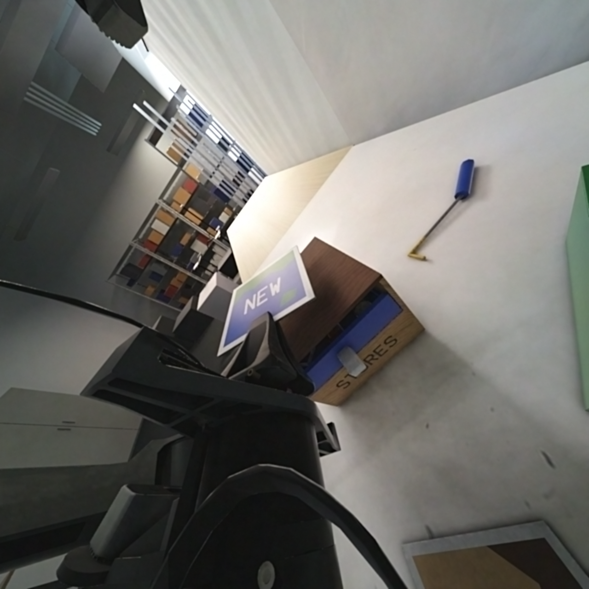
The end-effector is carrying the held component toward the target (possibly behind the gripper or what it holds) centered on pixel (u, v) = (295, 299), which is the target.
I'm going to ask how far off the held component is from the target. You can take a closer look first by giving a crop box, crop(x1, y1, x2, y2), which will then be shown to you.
crop(190, 220, 500, 530)
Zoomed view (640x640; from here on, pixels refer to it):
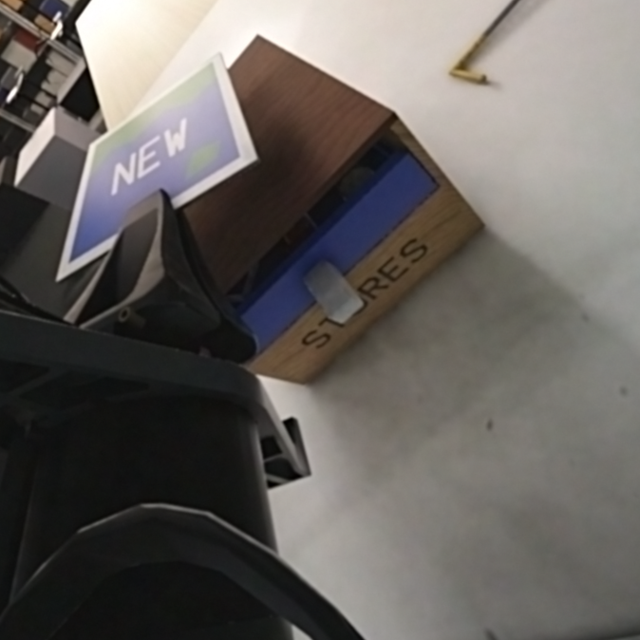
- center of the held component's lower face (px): [153, 152]
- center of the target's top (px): [216, 163]
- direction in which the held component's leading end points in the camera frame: [0.57, 0.62, 0.55]
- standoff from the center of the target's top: 44.7 mm
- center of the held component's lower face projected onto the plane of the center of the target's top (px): [208, 185]
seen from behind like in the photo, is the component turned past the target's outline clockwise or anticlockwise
clockwise
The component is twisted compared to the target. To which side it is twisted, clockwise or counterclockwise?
Clockwise
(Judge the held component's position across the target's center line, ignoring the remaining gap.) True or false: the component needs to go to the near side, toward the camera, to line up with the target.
False
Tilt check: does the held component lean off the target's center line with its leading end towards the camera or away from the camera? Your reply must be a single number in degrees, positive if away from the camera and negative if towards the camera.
0.9
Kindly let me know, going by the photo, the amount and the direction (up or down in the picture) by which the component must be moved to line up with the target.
Up, 15.2 mm
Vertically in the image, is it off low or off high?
Low
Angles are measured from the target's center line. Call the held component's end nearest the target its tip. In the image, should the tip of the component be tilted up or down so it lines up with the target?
up
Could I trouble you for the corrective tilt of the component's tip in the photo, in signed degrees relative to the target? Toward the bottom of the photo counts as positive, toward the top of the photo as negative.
-10.9°
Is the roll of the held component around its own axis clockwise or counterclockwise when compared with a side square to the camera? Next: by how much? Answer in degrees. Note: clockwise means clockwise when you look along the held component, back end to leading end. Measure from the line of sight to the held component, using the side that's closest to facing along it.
clockwise, 25.9°
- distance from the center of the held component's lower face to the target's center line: 16.1 mm
